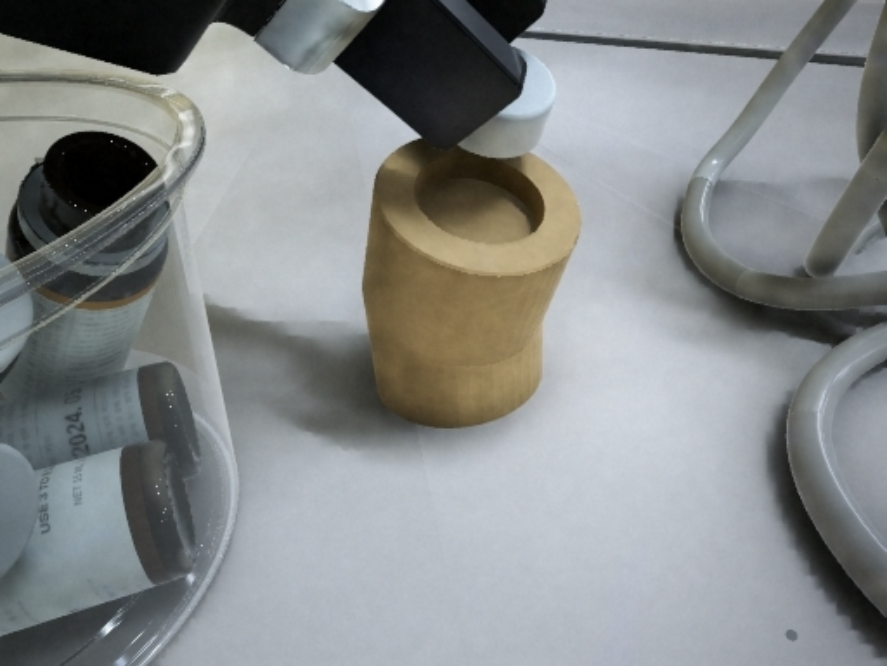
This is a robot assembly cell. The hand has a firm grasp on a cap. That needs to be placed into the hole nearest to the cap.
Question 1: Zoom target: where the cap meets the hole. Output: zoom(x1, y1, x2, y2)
zoom(320, 0, 610, 290)
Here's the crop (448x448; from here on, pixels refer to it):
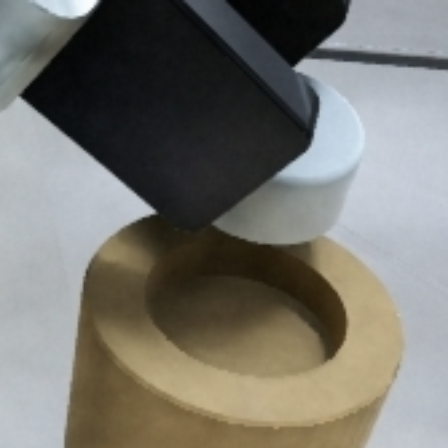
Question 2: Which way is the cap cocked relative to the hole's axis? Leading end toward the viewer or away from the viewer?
away
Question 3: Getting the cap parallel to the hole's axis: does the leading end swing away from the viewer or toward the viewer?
toward
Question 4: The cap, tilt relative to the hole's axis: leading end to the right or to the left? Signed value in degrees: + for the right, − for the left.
-1
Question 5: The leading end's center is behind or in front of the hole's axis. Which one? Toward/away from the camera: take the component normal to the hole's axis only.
behind
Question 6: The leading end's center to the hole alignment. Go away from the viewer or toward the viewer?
toward
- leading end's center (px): x=262, y=184
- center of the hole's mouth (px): x=246, y=304
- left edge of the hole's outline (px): x=146, y=278
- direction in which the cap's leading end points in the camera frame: [-0.16, 0.53, 0.83]
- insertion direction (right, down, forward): [-0.17, 0.62, 0.76]
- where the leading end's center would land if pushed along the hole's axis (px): x=249, y=235
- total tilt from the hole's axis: 7 degrees
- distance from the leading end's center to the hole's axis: 1.43 cm
